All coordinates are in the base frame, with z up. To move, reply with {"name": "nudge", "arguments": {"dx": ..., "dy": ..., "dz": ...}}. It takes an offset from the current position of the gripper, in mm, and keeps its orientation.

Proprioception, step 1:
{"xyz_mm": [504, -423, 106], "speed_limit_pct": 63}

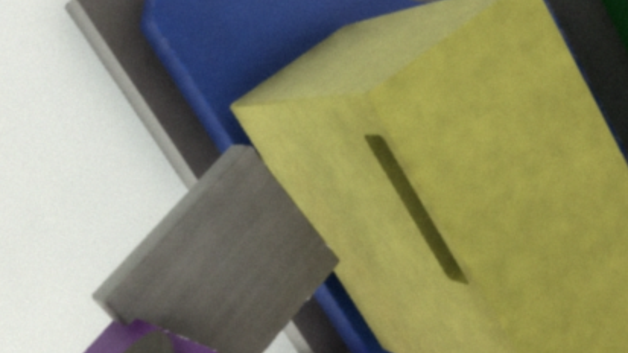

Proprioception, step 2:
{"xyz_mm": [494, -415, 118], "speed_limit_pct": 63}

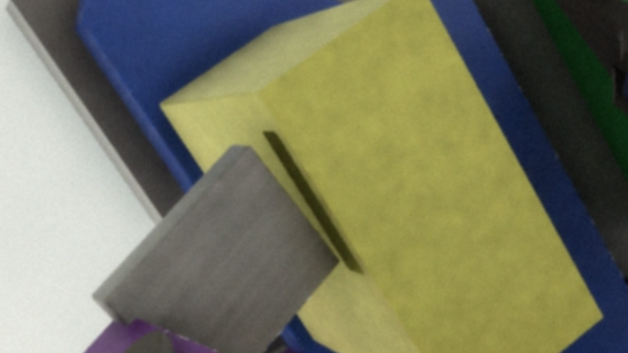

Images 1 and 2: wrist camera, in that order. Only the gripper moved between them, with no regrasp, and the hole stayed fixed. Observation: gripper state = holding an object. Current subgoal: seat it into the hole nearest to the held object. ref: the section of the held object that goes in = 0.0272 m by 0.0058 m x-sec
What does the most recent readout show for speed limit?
63%
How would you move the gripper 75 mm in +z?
{"name": "nudge", "arguments": {"dx": 0, "dy": 0, "dz": 75}}
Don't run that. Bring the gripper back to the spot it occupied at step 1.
{"name": "nudge", "arguments": {"dx": 10, "dy": -8, "dz": -12}}
